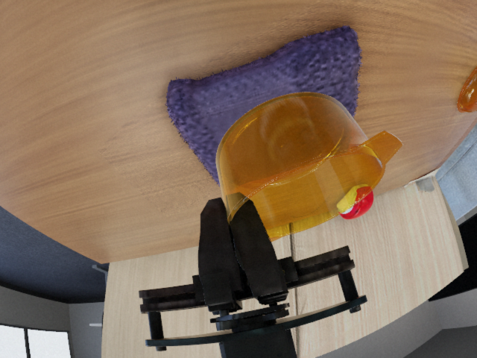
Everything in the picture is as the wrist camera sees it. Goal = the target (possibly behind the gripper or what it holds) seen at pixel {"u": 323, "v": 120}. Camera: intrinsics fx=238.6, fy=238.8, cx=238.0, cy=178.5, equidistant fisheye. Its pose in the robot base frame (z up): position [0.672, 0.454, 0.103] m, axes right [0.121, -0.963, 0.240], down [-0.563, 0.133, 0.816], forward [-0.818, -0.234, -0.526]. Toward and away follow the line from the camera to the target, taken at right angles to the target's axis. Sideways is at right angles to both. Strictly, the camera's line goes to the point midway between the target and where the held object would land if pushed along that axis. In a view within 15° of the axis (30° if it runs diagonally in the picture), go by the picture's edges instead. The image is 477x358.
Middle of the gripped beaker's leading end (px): (284, 146)
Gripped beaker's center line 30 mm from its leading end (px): (304, 191)
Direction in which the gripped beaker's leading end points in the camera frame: [-0.24, -0.83, 0.51]
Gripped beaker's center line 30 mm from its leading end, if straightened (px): (305, 190)
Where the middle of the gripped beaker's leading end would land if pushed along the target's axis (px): (280, 137)
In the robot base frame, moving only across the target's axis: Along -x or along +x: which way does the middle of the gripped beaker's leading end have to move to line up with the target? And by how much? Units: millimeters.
+x, 12 mm
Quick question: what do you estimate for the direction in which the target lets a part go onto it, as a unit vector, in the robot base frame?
[0.00, 0.00, -1.00]
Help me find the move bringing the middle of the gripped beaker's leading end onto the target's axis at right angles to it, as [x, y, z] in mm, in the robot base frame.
[11.8, -25.2, 0.0]
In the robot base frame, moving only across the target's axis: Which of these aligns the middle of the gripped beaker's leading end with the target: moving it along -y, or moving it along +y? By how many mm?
-y, 25 mm
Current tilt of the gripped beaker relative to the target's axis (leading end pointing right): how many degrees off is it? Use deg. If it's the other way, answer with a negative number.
1
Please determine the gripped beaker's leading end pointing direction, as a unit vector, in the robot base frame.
[0.02, 0.00, -1.00]
